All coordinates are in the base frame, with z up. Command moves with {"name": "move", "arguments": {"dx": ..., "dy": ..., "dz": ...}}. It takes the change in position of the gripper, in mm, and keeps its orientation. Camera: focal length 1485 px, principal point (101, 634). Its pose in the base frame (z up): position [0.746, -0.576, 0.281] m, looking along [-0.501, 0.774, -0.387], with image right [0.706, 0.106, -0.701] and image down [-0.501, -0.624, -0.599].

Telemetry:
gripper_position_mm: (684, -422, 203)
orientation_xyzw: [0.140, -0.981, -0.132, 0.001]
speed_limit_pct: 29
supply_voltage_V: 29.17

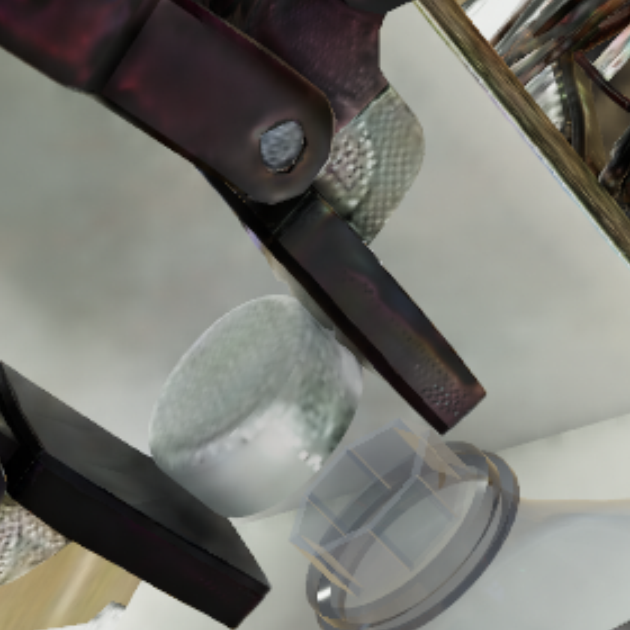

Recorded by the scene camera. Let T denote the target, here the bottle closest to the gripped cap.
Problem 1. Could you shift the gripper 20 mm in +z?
{"name": "move", "arguments": {"dx": 0, "dy": 0, "dz": 20}}
